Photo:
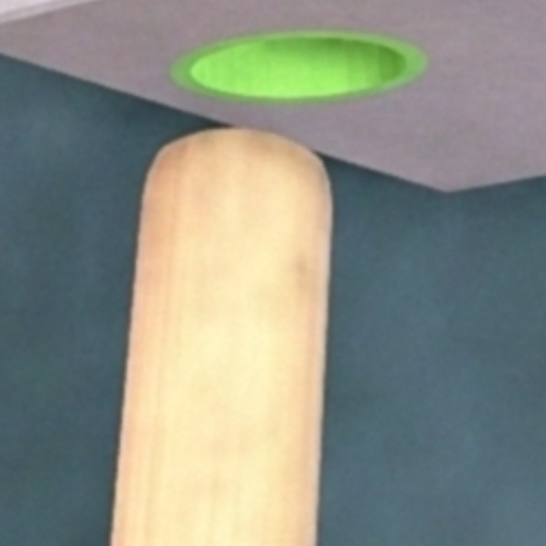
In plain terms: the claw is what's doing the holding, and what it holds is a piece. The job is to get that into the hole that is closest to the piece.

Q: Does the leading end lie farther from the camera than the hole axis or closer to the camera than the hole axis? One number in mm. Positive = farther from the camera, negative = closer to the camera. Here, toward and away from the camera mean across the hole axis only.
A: -0.5

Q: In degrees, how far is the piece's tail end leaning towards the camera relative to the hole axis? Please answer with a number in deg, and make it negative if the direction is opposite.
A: 9

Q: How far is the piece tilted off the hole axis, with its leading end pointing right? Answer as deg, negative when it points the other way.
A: 6

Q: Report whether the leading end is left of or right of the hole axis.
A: Left

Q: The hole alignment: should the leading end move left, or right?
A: Right

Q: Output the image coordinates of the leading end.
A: (241,148)

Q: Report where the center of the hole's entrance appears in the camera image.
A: (300,69)

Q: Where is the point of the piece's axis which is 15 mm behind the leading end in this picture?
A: (228,324)

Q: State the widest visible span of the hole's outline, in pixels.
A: 216

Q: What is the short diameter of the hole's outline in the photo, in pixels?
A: 58

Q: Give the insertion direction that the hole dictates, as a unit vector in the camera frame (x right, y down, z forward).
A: [-0.06, -0.93, 0.36]

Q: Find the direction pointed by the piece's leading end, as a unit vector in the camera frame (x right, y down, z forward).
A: [0.03, -0.86, 0.50]

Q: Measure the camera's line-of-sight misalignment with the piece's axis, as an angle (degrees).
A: 68

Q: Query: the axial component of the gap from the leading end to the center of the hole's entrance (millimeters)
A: 6.8

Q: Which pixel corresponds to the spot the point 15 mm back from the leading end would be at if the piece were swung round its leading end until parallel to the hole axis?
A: (247,331)

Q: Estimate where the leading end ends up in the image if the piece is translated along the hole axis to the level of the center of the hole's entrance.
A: (239,69)
